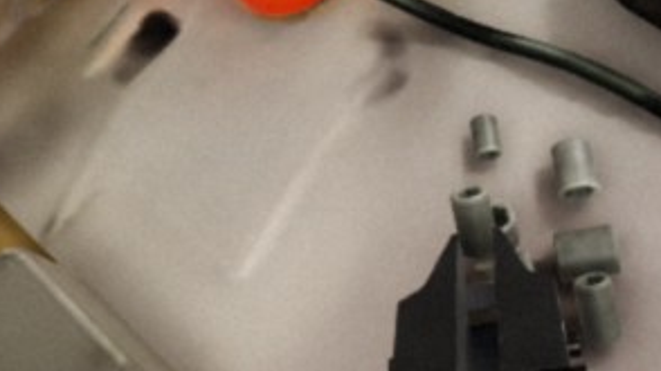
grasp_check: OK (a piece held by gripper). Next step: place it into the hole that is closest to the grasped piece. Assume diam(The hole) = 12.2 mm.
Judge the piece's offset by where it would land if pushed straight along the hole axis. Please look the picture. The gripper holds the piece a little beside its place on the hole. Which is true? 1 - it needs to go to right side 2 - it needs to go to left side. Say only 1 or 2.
2
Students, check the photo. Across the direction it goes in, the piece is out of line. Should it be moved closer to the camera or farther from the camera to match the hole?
Closer
